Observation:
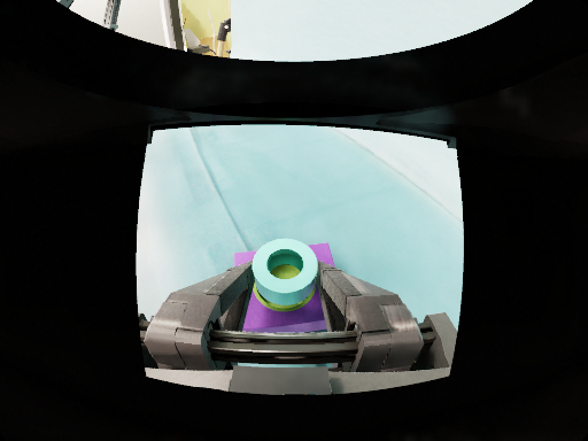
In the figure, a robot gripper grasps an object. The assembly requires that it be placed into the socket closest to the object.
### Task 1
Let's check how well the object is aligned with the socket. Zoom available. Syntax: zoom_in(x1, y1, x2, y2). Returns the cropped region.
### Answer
zoom_in(240, 250, 360, 370)
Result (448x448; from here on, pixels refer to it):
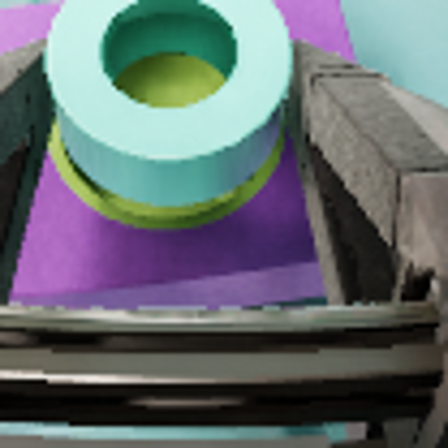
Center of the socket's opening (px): (166, 117)
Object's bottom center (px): (169, 104)
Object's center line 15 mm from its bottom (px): (169, 61)
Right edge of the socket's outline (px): (273, 112)
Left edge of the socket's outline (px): (58, 121)
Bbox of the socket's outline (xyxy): [59, 28, 273, 217]
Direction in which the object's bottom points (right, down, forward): [-0.02, 0.69, 0.72]
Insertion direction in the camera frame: [-0.01, 0.66, 0.75]
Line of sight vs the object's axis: 30.4 deg
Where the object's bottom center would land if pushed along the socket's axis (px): (171, 139)
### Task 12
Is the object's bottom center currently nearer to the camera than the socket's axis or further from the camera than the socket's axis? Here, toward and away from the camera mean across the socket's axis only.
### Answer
Nearer
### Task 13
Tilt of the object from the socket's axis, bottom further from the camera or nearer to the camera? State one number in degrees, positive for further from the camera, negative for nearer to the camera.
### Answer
-2.4
